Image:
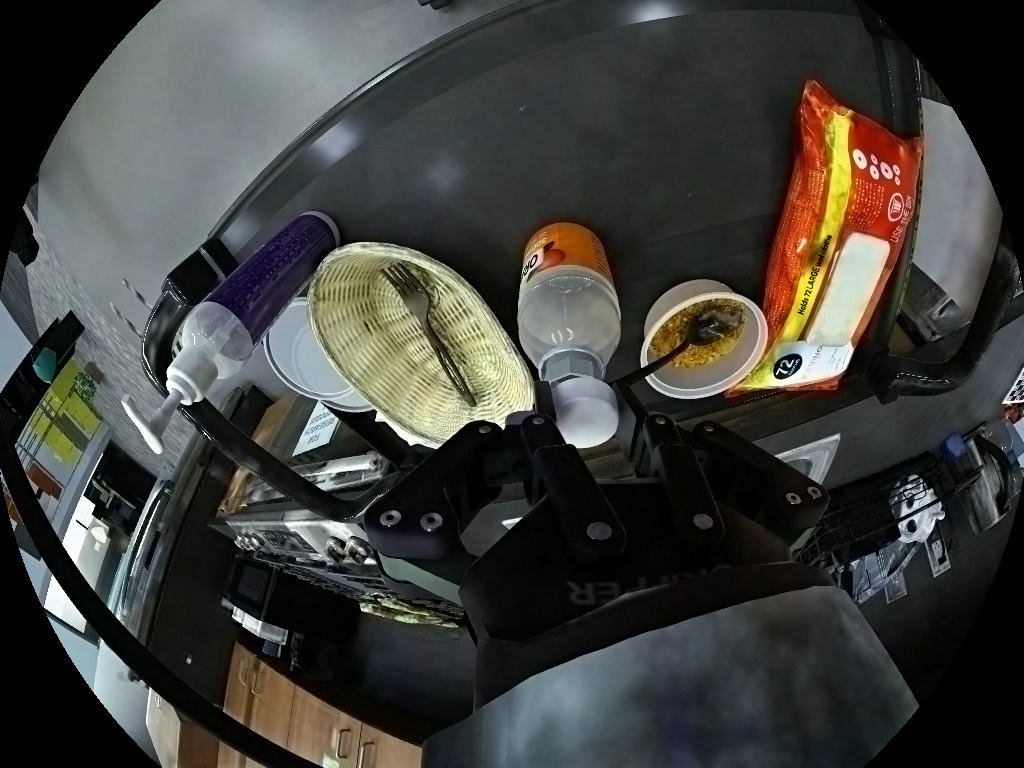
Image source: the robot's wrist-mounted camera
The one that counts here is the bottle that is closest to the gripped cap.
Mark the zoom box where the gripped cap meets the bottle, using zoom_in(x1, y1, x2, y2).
zoom_in(490, 330, 630, 470)
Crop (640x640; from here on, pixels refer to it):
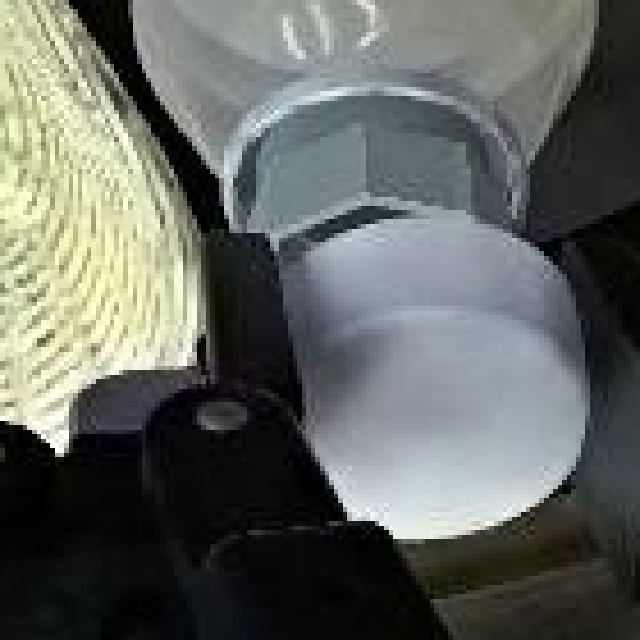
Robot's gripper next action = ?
Swing the gripped cap's rear end 5° away from the viewer, pivoting on its leading end. Move the gripped cap 3.3 mm to the left and 4.1 mm toward the viewer. Then slide it straight on.
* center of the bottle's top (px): (381, 292)
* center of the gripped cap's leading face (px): (416, 339)
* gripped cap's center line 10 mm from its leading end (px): (422, 410)
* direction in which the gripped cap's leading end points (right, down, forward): [0.07, -0.66, 0.74]
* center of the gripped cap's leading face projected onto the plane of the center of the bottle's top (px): (414, 316)
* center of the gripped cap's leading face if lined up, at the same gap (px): (382, 316)
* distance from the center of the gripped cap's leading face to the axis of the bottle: 5.2 mm
